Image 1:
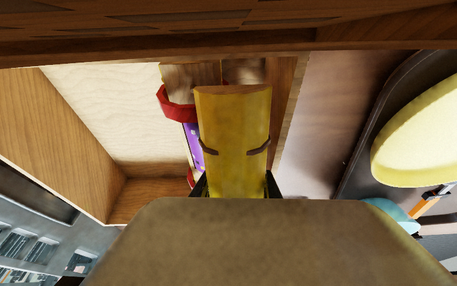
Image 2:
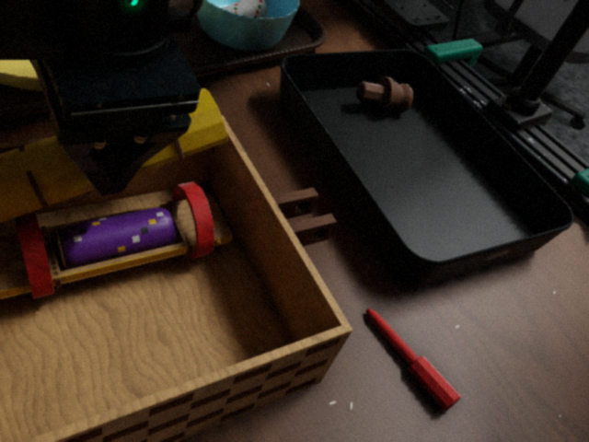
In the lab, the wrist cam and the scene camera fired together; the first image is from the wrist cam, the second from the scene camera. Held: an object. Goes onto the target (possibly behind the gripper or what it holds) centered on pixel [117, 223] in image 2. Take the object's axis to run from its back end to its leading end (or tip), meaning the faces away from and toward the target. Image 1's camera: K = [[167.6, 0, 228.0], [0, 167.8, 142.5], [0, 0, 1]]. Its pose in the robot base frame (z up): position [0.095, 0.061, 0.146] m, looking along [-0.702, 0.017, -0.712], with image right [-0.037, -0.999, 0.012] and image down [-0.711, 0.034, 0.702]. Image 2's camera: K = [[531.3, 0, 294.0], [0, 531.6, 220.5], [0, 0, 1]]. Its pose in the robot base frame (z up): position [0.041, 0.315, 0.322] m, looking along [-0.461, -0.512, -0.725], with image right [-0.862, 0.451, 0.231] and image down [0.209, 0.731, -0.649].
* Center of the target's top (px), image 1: [203, 154]
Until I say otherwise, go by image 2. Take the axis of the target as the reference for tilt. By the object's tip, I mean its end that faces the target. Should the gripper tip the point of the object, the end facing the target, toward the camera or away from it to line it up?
Toward the camera
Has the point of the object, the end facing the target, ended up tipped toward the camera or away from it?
Away from it
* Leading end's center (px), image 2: [105, 157]
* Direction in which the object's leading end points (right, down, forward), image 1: [0.08, -0.51, 0.86]
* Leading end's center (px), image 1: [236, 184]
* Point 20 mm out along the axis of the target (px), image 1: [201, 172]
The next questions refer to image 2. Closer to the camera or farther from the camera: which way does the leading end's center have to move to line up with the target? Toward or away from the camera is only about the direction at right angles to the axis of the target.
Closer
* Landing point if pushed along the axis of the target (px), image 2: [107, 192]
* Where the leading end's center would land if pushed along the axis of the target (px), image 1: [234, 153]
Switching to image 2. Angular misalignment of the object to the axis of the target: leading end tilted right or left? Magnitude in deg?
Right, 12.5°
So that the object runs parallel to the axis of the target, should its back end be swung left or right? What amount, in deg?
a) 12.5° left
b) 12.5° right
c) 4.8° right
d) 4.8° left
b
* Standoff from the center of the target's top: 0.0323 m
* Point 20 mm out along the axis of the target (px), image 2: [117, 202]
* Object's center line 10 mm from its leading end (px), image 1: [235, 194]
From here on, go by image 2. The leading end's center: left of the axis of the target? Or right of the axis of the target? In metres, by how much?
Left, 0.0062 m
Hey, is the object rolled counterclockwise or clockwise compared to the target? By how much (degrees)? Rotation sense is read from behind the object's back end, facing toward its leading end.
Counterclockwise, 1.2°
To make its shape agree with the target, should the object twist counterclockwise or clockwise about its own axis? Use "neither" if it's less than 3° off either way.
neither
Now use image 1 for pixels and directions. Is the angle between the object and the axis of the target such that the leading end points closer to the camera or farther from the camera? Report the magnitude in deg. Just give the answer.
Farther, 13.7°
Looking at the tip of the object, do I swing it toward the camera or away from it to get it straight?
Toward
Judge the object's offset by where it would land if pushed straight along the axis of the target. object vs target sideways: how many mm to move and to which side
28.4 mm, left
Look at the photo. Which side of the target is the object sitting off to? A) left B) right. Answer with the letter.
B
